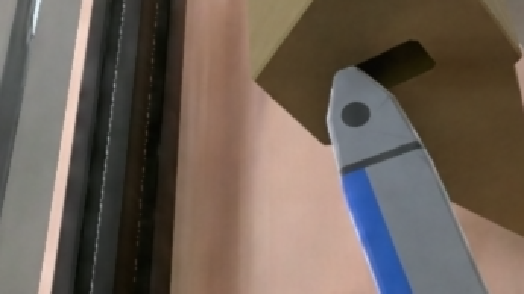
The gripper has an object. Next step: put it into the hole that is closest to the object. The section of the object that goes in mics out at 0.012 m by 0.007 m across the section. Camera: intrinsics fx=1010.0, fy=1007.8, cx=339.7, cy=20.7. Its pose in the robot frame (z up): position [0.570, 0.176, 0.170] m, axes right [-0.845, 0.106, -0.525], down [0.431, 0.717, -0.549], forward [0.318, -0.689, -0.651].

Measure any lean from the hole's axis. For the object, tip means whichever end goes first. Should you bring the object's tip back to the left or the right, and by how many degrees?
The right, 11°
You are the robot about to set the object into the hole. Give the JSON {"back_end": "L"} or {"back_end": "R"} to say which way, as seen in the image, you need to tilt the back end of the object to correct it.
{"back_end": "L"}
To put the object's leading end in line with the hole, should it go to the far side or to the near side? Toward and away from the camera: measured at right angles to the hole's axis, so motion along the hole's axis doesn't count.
Far side
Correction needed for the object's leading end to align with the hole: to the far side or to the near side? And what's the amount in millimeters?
3.1 mm to the far side
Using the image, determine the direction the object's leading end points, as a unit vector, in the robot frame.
[0.12, -0.97, 0.21]
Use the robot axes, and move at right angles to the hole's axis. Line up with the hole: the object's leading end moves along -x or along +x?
-x
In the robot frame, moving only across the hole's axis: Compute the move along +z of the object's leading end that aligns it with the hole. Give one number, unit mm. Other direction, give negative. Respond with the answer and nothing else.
-5.3
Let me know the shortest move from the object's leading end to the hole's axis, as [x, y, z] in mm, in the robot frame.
[-4.3, 0.0, -5.3]
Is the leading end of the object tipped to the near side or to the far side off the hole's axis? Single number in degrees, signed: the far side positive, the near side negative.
-8
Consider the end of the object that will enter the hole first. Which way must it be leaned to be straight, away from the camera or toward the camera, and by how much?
Away from the camera, 8°
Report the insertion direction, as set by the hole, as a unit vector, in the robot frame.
[0.00, -1.00, 0.00]
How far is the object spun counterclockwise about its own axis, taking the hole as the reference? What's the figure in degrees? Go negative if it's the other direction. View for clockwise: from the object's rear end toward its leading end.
-21
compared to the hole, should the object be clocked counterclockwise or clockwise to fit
counterclockwise
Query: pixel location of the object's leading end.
(347, 78)
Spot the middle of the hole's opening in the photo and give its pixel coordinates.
(388, 69)
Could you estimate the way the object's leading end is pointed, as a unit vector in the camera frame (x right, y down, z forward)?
[-0.31, -0.76, 0.57]
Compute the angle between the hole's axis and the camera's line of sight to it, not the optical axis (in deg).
50
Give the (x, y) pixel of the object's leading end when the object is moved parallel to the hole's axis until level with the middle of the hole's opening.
(344, 63)
